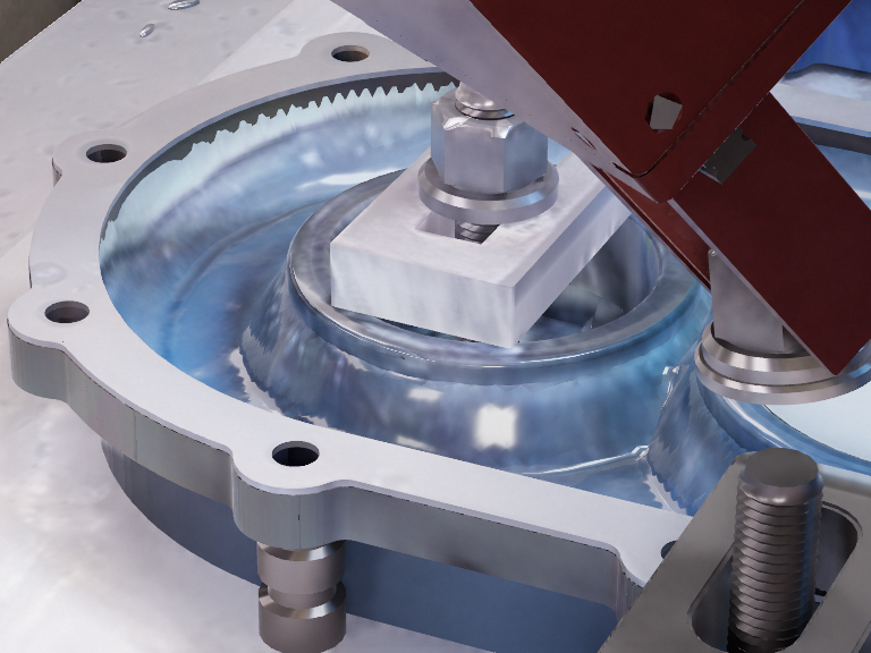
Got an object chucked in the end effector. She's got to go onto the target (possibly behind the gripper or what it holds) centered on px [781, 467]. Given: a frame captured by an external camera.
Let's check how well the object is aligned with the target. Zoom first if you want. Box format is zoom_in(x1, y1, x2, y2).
zoom_in(591, 280, 871, 560)
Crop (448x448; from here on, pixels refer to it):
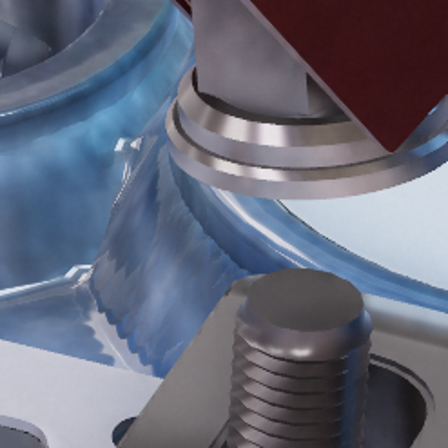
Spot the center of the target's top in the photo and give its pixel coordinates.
[304, 299]
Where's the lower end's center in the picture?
[318, 130]
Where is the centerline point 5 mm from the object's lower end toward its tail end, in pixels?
[315, 88]
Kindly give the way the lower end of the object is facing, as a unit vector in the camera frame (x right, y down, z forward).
[0.11, 0.90, 0.42]
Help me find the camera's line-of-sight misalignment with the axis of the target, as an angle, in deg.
57
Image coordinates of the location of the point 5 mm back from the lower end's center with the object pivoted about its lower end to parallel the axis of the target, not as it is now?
[321, 90]
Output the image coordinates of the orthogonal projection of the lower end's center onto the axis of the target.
[317, 130]
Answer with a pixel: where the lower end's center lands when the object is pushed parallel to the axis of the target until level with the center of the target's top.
[306, 299]
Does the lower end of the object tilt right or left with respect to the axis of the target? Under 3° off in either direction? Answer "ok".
Right
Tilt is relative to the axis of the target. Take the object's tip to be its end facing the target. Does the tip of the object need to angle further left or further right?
Further left
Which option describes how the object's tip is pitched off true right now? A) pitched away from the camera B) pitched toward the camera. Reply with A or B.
B
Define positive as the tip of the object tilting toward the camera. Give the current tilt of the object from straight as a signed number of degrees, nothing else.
4
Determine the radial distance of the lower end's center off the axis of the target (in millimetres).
0
